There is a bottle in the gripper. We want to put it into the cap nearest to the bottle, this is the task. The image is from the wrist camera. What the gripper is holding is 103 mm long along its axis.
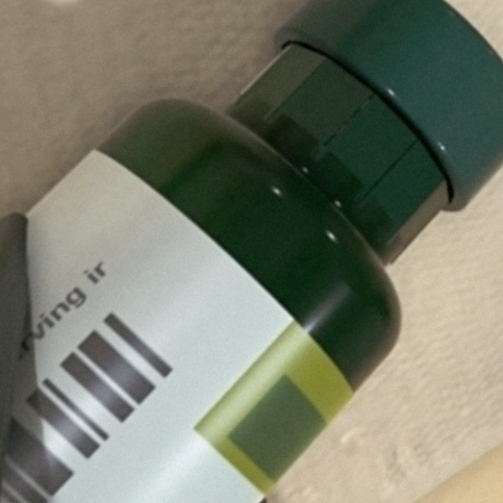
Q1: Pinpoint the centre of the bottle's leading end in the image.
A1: [363, 127]

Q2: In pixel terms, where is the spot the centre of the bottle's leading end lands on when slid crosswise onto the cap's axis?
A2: [360, 129]

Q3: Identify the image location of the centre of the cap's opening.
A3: [365, 124]

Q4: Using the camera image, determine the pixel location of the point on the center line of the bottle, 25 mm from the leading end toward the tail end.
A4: [246, 250]

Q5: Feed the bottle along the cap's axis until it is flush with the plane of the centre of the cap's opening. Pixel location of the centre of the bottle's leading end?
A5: [368, 121]

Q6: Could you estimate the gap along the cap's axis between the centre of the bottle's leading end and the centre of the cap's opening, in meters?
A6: 0.0011

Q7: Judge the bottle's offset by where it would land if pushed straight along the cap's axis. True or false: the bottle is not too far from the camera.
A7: True

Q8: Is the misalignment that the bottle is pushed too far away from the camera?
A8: No

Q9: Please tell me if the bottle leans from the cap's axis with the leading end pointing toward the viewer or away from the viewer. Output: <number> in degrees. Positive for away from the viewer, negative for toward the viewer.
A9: 1

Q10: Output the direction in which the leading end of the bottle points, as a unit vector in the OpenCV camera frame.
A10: [0.66, -0.71, 0.26]
